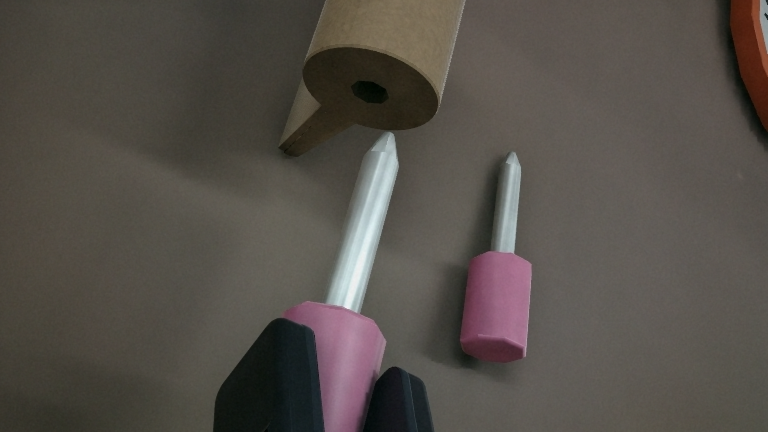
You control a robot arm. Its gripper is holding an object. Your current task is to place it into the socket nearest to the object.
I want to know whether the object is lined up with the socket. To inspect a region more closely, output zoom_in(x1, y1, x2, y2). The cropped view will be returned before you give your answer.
zoom_in(270, 60, 480, 270)
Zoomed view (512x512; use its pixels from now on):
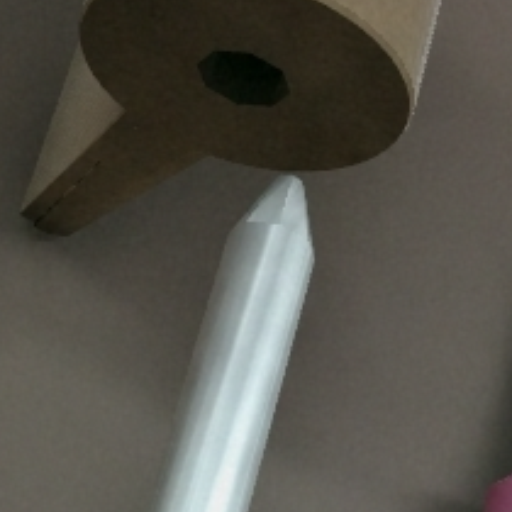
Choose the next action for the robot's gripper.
Tilt the object's tail end 5° away from the camera, pivoting on its leading end. Move the object 6 mm left. Then slide it straight in.
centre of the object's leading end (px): (290, 180)
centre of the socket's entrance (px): (243, 79)
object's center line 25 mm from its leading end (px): (218, 433)
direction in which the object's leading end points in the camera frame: [0.23, -0.86, 0.46]
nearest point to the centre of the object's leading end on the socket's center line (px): (219, 159)
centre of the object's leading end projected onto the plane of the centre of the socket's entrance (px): (312, 100)
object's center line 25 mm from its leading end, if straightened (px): (217, 444)
